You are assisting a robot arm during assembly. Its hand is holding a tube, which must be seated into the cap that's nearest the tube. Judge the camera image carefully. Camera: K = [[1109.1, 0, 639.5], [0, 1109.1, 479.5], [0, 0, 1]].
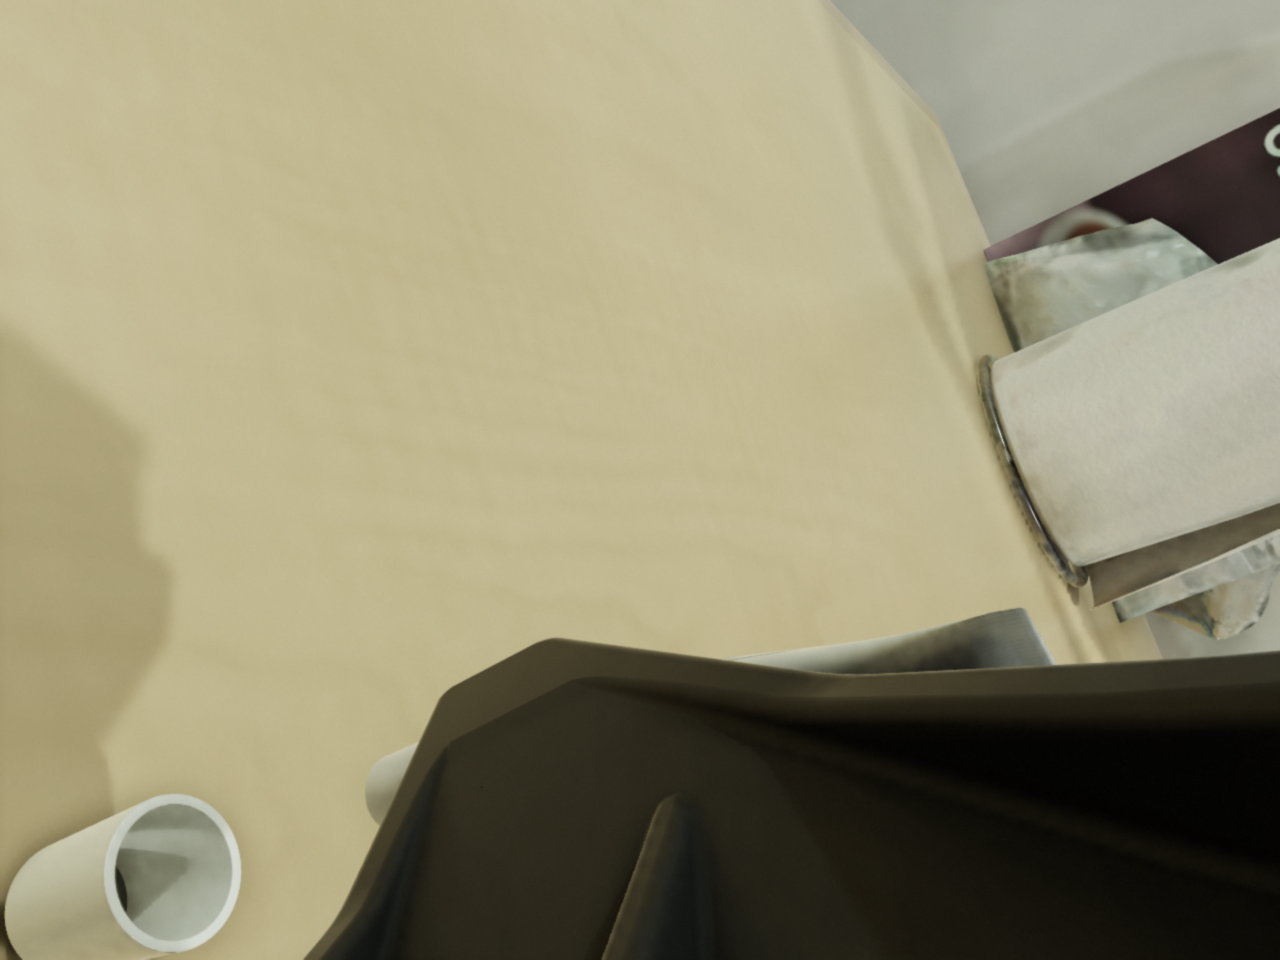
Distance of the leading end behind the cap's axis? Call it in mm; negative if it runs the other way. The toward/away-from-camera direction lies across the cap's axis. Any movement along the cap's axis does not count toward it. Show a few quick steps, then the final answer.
Leading end at (387, 792), cap at (176, 870)
Gap along the axis ≈ 22.2 mm
Pushed straight in, it lands at (237, 842)
Its miss has a component of 66.2 px away from the viewer
Scale that way ≈ 8.67 px/mm
Offset = 66.2 / 8.67 = 7.6 mm
Final answer: 7.6

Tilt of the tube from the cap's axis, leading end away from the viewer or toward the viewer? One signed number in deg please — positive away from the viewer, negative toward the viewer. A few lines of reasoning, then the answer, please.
Leading end at (387, 792)
10 mm back along its center line: (467, 783)
If it were straight, that would be at (465, 767)
The difference has a component of 1.5 px toward the viewer
At about 7.35 px/mm, that's 1.5 / 7.35 = 0.2 mm
Its tail end leans asin(0.2 / 10) = 1° that way, so its leading end points away from the viewer
Final answer: 1

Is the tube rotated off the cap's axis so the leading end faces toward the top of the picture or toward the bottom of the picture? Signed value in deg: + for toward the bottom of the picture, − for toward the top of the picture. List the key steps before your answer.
Leading end at (387, 792)
10 mm back along its center line: (467, 783)
If it were straight, that would be at (465, 767)
The difference has a component of 15.7 px toward the bottom of the picture
At about 11.23 px/mm, that's 15.7 / 11.23 = 1.4 mm
Its tail end leans asin(1.4 / 10) = 8° that way, so its leading end points toward the top of the picture
Final answer: -8

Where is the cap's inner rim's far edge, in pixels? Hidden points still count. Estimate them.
(230, 853)

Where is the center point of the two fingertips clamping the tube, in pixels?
(566, 740)

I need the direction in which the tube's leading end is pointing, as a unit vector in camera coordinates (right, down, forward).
[-0.83, 0.23, 0.50]

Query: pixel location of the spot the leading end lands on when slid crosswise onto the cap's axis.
(330, 821)
